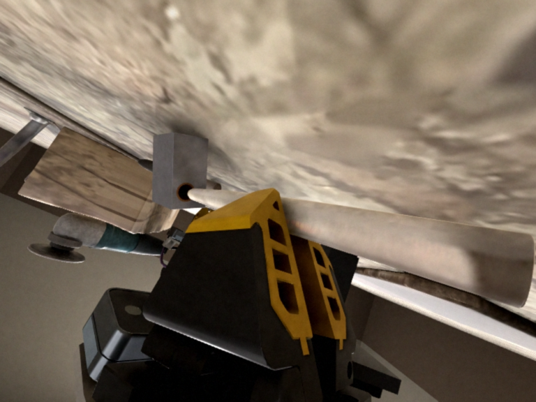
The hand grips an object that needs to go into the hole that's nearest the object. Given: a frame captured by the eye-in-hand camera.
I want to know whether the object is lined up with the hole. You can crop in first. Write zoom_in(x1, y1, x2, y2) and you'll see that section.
zoom_in(130, 130, 230, 230)
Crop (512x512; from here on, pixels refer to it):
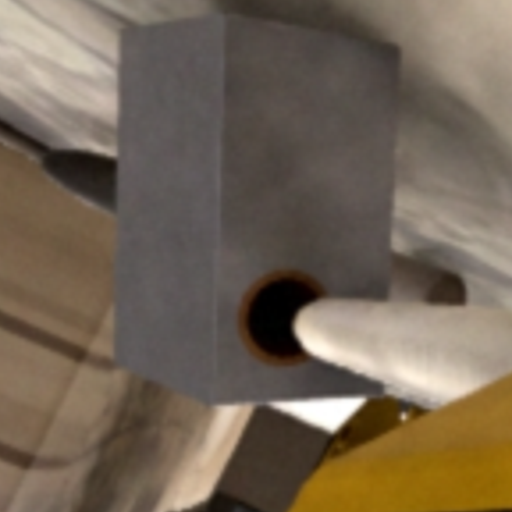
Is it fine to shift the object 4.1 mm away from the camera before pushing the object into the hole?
Not yet. That move goes the wrong way. Move the object 4.1 mm toward the camera. Then guide it straight in.
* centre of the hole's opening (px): (286, 318)
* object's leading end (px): (311, 324)
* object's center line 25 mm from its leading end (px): (398, 344)
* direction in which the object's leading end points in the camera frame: [-0.72, -0.13, 0.68]
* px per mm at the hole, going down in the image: 6.6
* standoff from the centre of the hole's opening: 0.1 mm
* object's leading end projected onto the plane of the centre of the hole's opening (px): (311, 324)
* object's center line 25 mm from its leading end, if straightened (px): (394, 346)
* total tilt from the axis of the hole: 2 deg
